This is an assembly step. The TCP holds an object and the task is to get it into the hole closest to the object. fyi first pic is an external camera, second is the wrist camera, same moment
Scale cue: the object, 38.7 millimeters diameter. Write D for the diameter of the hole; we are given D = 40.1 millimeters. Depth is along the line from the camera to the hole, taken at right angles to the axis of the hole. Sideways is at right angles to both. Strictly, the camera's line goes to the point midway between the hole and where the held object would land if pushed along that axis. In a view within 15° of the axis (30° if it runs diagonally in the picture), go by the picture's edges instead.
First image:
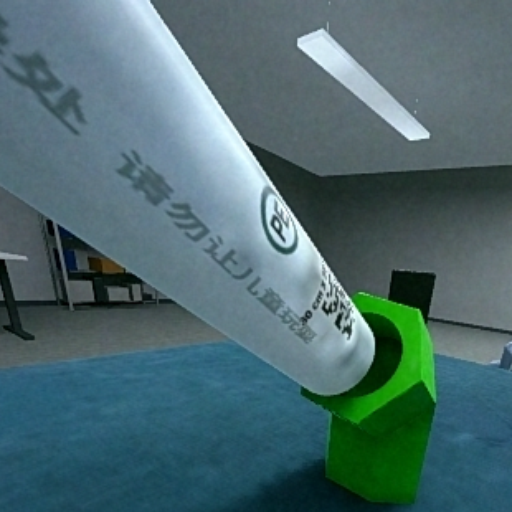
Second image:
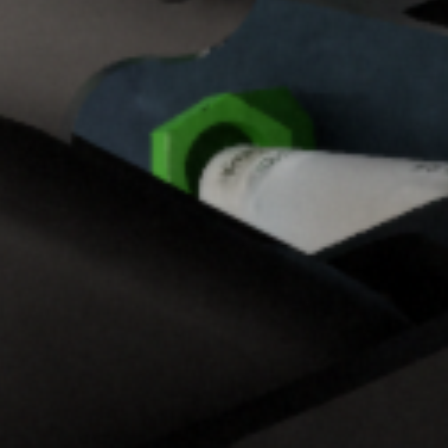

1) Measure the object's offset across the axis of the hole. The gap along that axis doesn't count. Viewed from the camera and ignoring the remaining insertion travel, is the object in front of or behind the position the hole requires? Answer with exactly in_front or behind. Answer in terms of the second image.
behind
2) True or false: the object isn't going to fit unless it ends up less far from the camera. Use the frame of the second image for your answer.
True
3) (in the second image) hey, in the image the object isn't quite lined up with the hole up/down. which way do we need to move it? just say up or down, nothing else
up
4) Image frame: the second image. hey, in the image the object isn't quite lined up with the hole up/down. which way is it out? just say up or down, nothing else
down
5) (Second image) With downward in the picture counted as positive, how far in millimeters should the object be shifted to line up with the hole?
-8.4 mm
